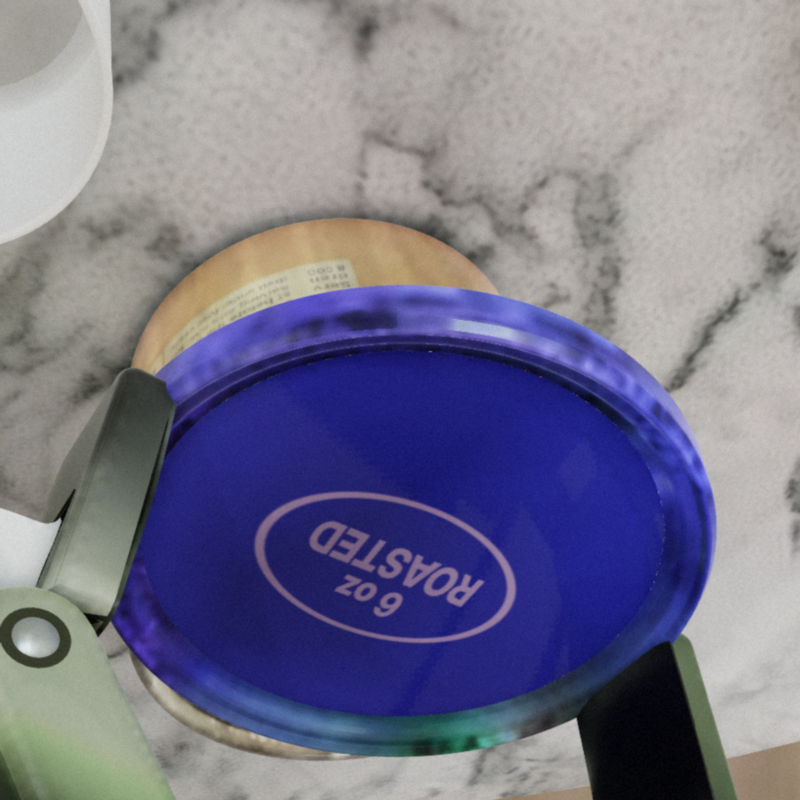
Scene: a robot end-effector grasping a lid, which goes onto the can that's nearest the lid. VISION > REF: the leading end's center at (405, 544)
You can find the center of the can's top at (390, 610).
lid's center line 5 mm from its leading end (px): (406, 569)
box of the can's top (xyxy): [129, 409, 629, 763]
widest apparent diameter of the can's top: 514 px
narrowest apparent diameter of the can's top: 338 px
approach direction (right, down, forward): [-0.25, -0.62, 0.74]
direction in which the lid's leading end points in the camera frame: [-0.04, -0.64, 0.77]
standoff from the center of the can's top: 10.8 mm
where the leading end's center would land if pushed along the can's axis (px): (390, 494)
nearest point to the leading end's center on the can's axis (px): (404, 660)
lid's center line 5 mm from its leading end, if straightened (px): (413, 569)
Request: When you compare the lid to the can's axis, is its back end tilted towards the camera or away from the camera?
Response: towards
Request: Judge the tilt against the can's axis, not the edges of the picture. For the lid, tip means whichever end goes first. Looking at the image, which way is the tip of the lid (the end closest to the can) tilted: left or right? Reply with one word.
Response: right
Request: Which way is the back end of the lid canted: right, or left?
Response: It's canted left.
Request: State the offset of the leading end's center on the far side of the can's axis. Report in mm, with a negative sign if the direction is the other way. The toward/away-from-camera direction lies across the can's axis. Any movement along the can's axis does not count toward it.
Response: -25.8
